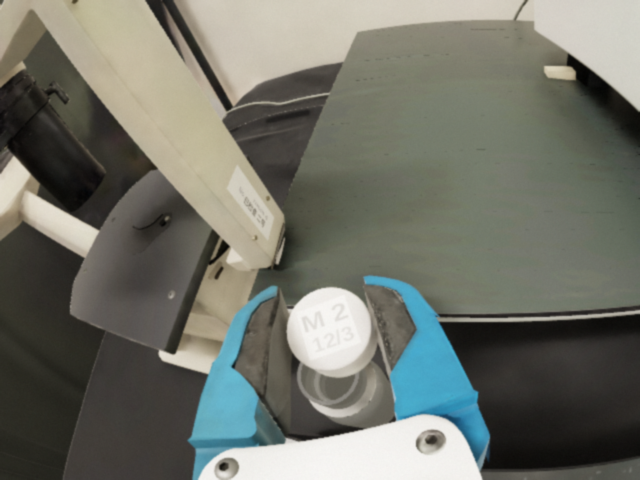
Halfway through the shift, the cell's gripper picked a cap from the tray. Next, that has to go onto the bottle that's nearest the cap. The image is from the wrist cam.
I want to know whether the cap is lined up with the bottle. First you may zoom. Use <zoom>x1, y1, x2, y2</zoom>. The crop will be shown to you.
<zoom>260, 250, 440, 430</zoom>
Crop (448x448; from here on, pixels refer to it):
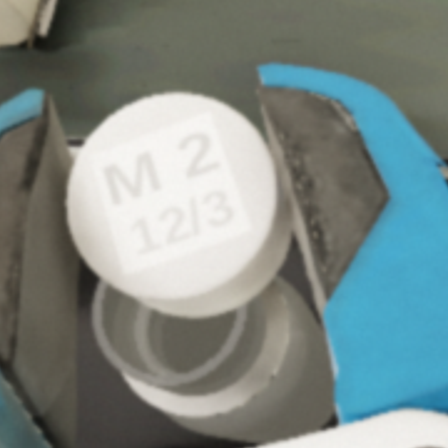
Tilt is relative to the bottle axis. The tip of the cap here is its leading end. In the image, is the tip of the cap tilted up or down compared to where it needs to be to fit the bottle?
up
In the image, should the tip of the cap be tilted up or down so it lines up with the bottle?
down
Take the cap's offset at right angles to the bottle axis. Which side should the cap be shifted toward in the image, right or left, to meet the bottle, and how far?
Left, 8.8 mm
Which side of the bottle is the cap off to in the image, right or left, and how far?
Right, 8.8 mm
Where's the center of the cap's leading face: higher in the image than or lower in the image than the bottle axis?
higher
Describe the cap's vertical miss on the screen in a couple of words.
Too far up
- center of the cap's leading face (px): [195, 221]
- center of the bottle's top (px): [167, 307]
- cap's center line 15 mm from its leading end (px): [181, 206]
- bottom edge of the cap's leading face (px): [200, 317]
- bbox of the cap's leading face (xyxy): [103, 130, 293, 317]
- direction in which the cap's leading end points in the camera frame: [0.24, 0.48, 0.84]
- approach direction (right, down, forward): [0.30, 0.58, 0.76]
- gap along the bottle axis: 8.1 mm
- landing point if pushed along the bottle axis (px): [205, 232]
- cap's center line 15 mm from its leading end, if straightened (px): [176, 198]
